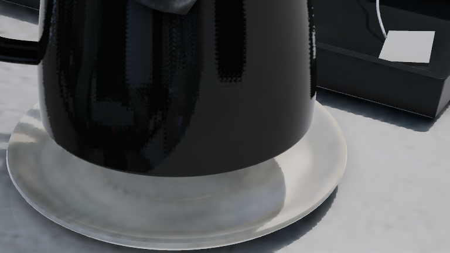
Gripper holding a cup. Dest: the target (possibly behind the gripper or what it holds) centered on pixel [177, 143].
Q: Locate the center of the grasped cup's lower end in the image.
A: (177, 111)

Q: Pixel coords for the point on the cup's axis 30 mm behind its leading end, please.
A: (177, 26)

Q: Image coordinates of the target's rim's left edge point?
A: (17, 145)

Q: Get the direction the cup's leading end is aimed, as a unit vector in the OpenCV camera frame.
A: [-0.01, 0.88, 0.47]

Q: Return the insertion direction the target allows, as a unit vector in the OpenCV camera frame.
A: [-0.01, 0.85, 0.52]

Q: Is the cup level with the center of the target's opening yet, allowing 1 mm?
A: No

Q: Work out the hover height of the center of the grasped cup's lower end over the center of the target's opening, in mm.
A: 22.2 mm

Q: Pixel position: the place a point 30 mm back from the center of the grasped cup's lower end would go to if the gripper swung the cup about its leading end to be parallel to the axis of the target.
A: (176, 28)

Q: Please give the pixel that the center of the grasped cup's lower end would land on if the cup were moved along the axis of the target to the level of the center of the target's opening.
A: (178, 168)

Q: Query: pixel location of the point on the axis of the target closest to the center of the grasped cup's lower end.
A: (176, 87)

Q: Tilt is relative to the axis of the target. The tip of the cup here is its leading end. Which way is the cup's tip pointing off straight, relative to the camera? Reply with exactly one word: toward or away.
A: toward

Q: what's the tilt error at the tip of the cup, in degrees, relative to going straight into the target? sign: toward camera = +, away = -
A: +3.4°

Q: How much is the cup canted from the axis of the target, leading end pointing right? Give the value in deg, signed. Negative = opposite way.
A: -0.1

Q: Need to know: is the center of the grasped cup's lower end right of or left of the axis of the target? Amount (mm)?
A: Right, 0.3 mm

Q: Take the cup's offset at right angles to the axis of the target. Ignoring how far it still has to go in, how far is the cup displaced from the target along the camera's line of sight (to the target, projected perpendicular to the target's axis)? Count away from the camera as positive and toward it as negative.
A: -15.6 mm
